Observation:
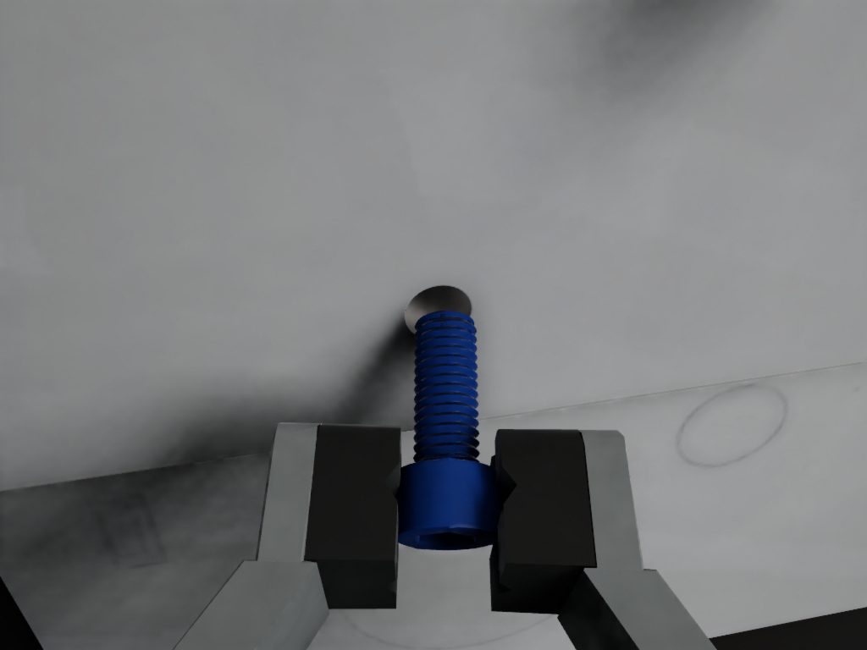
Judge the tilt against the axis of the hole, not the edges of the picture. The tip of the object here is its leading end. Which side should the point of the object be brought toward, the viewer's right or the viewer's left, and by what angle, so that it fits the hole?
The viewer's left, 16°
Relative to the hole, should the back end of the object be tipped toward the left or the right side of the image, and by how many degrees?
Toward the right side, 16 degrees
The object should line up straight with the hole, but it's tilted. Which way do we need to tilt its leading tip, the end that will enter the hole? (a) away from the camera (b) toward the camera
a
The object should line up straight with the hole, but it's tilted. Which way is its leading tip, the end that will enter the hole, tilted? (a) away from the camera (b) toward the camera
b
